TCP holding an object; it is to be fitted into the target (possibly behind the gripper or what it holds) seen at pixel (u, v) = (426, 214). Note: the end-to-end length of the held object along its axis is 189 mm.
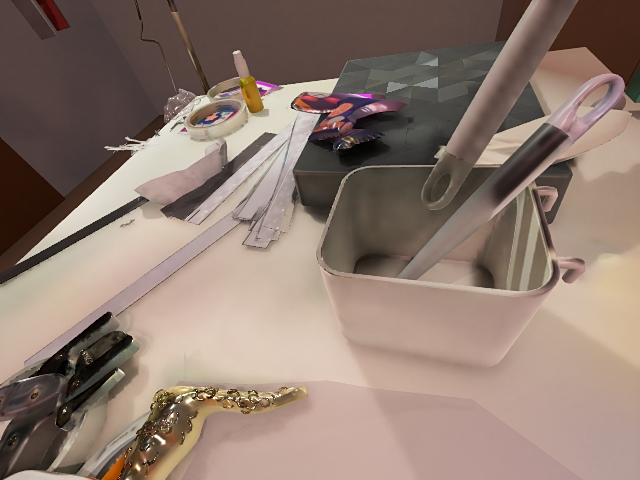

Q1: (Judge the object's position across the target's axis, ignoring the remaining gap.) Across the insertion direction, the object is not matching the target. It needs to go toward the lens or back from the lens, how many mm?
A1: Toward the lens, 1 mm.
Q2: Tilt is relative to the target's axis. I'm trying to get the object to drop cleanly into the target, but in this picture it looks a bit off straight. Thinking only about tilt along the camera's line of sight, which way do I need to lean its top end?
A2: Toward the camera
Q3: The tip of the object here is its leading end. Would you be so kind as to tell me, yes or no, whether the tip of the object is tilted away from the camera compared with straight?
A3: No
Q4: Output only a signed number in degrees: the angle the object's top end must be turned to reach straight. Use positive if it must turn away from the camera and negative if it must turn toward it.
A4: -27
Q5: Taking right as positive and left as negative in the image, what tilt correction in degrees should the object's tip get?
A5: 24°
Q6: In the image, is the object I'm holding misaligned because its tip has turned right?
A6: No
